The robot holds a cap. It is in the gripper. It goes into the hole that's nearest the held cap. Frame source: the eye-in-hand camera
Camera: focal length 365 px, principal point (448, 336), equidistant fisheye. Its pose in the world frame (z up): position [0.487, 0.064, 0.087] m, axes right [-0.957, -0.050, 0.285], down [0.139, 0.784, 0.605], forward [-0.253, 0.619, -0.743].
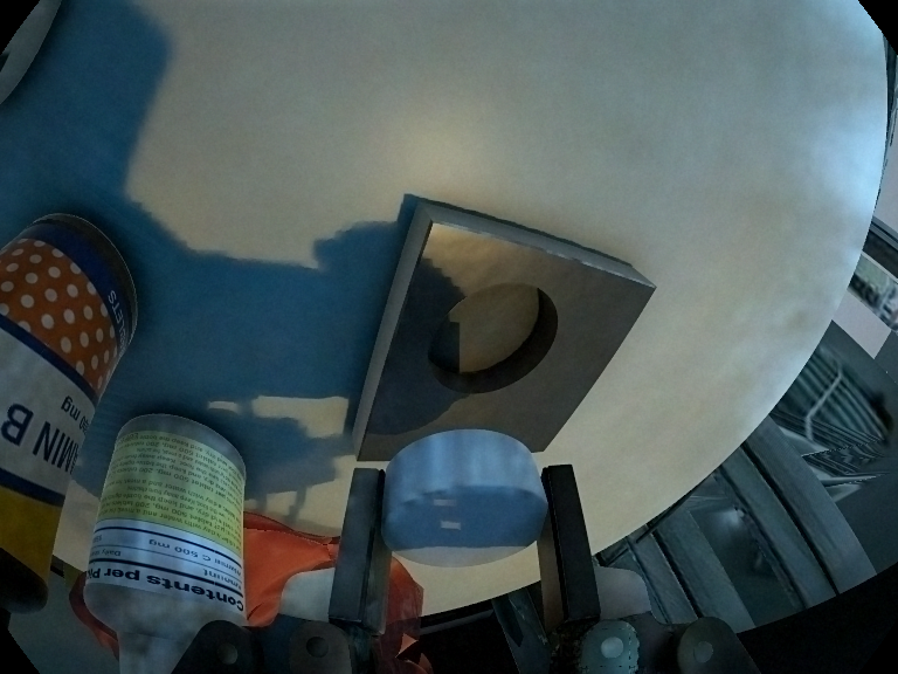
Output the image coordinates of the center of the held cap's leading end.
(460, 482)
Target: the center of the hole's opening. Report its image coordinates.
(496, 344)
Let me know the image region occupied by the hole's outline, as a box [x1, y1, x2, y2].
[428, 282, 557, 393]
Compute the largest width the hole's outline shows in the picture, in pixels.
140 px
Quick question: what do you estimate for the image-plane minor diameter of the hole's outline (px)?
97 px
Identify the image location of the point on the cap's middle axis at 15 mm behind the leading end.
(467, 532)
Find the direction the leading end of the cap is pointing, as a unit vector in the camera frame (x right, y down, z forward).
[-0.08, -0.50, 0.86]
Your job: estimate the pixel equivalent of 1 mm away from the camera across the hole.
2.4
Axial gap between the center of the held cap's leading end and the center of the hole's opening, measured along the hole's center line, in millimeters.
30 mm
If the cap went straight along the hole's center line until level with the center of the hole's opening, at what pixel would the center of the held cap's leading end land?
(430, 398)
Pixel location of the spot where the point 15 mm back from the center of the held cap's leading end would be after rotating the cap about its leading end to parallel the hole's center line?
(480, 534)
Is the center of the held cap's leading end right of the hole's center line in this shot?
No
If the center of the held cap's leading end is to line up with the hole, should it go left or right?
Right
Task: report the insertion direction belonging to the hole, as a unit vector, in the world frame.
[0.00, 0.00, -1.00]
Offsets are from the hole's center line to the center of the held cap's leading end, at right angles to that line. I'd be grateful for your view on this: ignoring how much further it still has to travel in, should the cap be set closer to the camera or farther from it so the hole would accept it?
closer
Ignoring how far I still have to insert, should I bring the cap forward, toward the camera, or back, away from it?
I should bring it forward.
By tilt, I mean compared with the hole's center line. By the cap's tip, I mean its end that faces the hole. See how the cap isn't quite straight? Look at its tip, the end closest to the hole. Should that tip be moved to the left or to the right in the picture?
Left
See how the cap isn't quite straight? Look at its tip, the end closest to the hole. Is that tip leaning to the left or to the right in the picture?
Right
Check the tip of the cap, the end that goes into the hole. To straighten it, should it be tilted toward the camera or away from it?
Toward the camera
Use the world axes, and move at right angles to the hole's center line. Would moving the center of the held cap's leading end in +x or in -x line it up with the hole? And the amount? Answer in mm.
-x, 19 mm
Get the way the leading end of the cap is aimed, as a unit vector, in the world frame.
[-0.22, 0.15, -0.97]
